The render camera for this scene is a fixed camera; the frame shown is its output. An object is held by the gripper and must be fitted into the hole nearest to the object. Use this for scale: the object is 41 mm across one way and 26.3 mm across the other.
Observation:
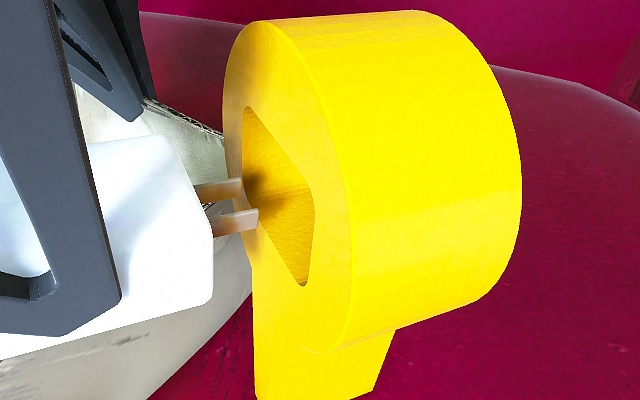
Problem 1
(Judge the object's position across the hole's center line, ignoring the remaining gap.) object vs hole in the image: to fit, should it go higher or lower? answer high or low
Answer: high
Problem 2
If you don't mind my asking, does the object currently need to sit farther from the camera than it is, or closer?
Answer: closer
